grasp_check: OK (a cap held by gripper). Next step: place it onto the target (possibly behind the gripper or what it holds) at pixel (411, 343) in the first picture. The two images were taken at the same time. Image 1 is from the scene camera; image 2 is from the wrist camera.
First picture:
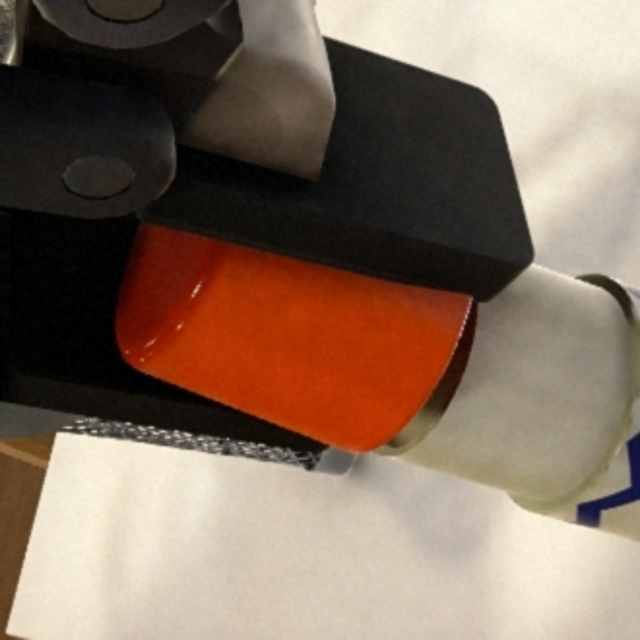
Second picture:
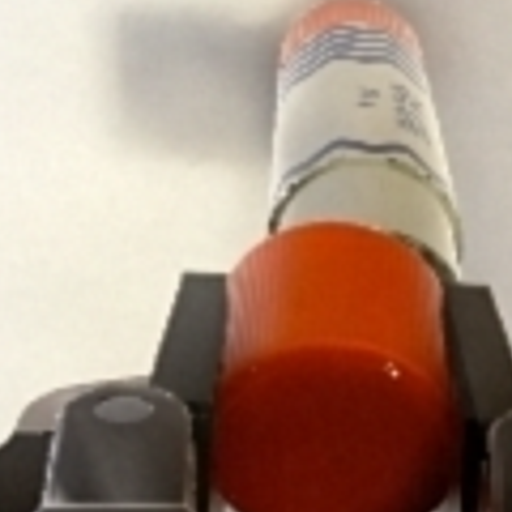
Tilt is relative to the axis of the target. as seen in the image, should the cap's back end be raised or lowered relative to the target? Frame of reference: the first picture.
it should be lowered.

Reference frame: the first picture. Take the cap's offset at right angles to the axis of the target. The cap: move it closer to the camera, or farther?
Farther

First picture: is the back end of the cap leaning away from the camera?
yes

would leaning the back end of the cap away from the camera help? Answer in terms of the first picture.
no

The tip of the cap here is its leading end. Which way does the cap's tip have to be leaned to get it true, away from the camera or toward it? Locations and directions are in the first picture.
Away

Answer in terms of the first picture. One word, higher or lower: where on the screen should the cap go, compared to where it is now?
lower
